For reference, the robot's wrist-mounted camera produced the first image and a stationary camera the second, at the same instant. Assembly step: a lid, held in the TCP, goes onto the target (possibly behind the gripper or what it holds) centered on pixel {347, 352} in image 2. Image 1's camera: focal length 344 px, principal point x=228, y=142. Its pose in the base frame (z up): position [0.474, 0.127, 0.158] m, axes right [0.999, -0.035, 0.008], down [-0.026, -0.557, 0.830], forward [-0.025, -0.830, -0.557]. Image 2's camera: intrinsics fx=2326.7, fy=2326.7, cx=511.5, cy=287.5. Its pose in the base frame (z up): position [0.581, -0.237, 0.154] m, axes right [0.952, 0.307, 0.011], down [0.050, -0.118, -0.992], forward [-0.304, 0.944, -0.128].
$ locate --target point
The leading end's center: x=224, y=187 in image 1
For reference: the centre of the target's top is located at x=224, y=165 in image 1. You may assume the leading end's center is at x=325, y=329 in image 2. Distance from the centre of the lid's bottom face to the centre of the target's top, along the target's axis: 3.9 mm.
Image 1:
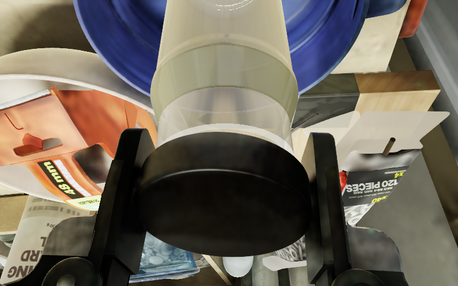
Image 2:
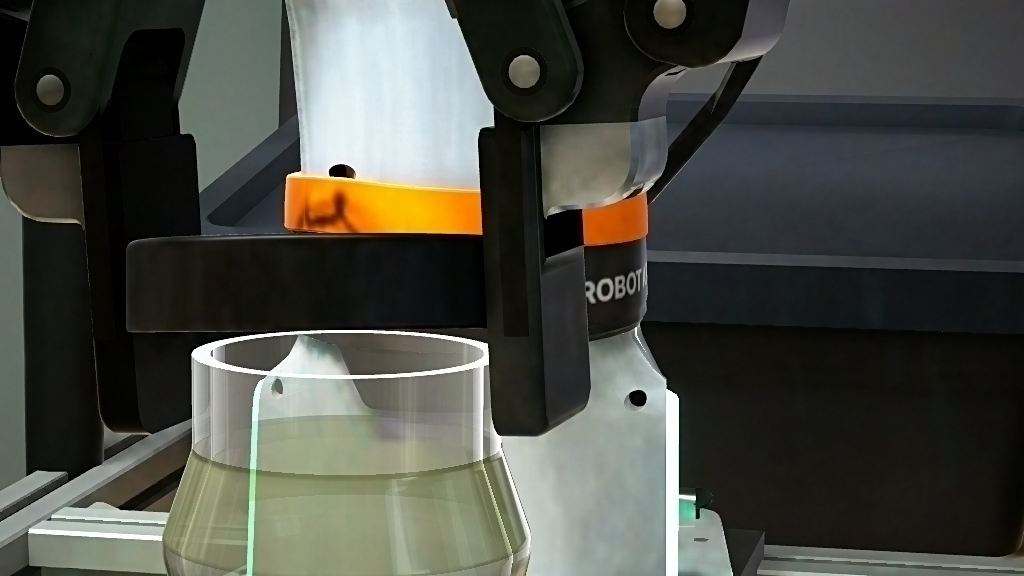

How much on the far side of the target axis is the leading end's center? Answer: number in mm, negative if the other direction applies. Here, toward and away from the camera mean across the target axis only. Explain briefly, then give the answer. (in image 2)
Image 2: leading end at x=325, y=329, target at x=347, y=352
Image 1: leading end at x=224, y=187, target at x=224, y=165
Let g be the gap along the axis, d the offset away from image 2's camera, and s the offset to the right in image 2
s ≈ -2.9 mm
In image 2 it looks 2.9 mm out along the axis: 0.99 g + 0.16 d = 2.9
In image 1 it looks 6.8 mm out along the axis: 0.86 g - 0.46 d - 0.21 s = 6.8
Solving: g = 3.9 mm, d = -6.1 mm
Answer: -6.1

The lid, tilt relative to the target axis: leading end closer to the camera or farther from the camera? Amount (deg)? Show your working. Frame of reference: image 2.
If it were straight, the lid would be seen about 82° from end-on
It's seen about 90° from end-on
Its back end leans 90 - 82 = 8° farther from the camera, so its leading end points closer to the camera
Answer: 8° closer

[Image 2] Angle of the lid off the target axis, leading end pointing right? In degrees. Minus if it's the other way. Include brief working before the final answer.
Leading end at x=325, y=329
10 mm back along its center line: x=324, y=251
If it were straight, that would be at x=325, y=251
The difference has a component of 0.9 px left
At about 7.92 px/mm, that's 0.9 / 7.92 = 0.1 mm
Its back end leans asin(0.1 / 10) = 1° that way, so its leading end points right
Answer: +1

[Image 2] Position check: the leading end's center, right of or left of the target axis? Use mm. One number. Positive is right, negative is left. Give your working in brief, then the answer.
Leading end at x=325, y=329, target at x=347, y=352
Gap along the axis ≈ 3.9 mm
Pushed straight on, it lands at x=325, y=360
Its miss has a component of 22.5 px left
Scale that way ≈ 7.81 px/mm
Offset = 22.5 / 7.81 = 2.9 mm
Answer: -2.9
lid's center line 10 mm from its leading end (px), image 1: x=221, y=217
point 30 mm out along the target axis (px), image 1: x=224, y=272
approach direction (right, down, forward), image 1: [-0.01, -0.83, 0.56]
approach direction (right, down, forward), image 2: [-0.01, 0.99, 0.13]
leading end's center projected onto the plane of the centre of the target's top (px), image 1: x=224, y=176

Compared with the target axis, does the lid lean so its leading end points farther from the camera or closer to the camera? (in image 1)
farther

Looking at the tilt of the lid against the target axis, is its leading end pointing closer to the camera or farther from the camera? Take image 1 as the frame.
farther

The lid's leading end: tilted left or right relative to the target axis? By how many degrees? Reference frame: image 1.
4° right

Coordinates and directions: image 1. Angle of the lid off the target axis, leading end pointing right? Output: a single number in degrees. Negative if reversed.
+4
